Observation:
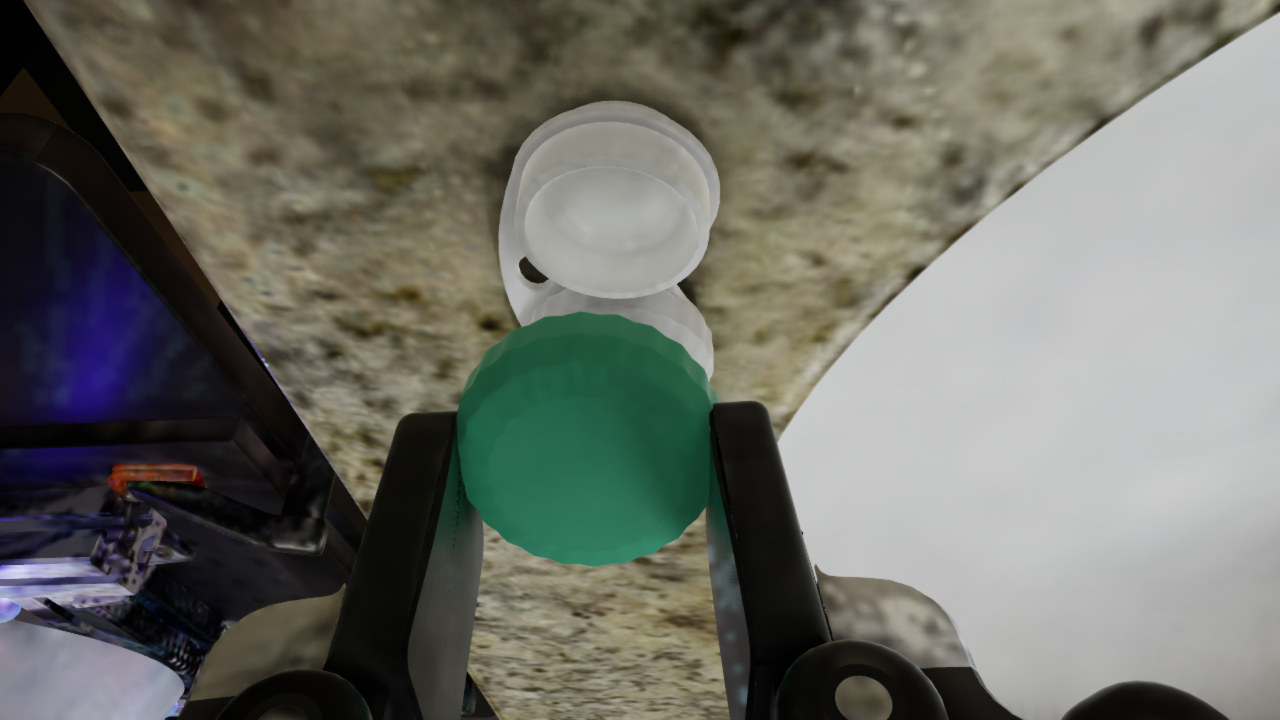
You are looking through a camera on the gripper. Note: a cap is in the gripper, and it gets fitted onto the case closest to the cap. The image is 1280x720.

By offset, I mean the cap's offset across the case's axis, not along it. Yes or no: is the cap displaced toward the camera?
No
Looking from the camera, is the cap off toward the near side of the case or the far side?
Far side
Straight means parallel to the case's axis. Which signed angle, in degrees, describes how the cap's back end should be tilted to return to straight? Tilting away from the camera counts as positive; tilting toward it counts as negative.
+22°
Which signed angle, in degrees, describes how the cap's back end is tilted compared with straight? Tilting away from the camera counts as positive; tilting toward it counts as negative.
-22°
